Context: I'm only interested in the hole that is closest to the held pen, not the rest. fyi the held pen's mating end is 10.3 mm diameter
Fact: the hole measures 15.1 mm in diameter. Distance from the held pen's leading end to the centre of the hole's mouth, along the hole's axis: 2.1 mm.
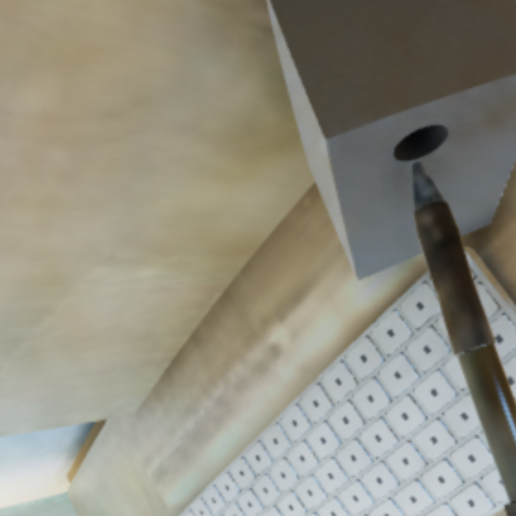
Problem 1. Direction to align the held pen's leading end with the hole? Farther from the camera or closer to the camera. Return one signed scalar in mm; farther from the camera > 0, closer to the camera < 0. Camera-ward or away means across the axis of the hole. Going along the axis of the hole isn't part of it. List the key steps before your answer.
Leading end at (416, 163), hole at (421, 143)
Gap along the axis ≈ 2.1 mm
Pushed straight in, it lands at (413, 157)
Its miss has a component of 8.5 px farther from the camera
Scale that way ≈ 1.7 px/mm
Offset = 8.5 / 1.7 = 5.0 mm
Answer: -5.0

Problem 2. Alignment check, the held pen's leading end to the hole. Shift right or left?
Right
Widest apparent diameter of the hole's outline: 60 px
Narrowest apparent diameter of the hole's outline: 26 px
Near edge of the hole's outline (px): (415, 130)
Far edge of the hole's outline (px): (426, 155)
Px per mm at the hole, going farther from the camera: 1.8
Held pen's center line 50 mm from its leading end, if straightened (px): (505, 337)
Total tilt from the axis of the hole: 8°
